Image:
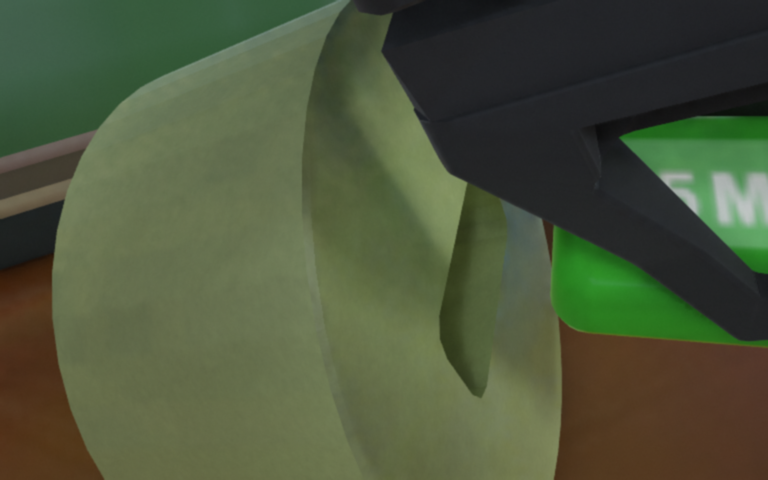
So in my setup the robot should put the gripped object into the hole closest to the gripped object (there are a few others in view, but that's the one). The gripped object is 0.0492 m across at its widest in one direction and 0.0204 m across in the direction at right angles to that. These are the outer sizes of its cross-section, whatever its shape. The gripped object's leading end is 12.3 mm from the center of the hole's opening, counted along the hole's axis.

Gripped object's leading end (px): (554, 217)
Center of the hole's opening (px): (478, 269)
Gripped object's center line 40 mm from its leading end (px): (758, 225)
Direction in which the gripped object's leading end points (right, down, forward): [-0.97, -0.05, 0.26]
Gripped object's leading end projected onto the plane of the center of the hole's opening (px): (500, 228)

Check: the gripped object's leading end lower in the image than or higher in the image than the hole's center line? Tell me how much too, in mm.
Higher, 7.8 mm

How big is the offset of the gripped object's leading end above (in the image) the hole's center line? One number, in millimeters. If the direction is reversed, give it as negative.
7.8

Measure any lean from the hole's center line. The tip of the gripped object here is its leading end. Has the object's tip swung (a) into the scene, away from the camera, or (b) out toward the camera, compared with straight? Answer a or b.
b

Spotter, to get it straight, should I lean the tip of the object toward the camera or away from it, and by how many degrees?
Away from the camera, 14°

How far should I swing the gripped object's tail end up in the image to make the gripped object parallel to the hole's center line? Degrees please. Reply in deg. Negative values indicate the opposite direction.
13

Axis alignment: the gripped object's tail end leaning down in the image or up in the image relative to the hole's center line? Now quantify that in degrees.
Down, 13 deg

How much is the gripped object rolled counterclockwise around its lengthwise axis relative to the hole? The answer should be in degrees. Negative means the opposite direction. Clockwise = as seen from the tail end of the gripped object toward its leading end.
6

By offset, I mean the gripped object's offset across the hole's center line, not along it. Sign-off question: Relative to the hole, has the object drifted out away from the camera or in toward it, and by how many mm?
Out away from the camera, 18.3 mm
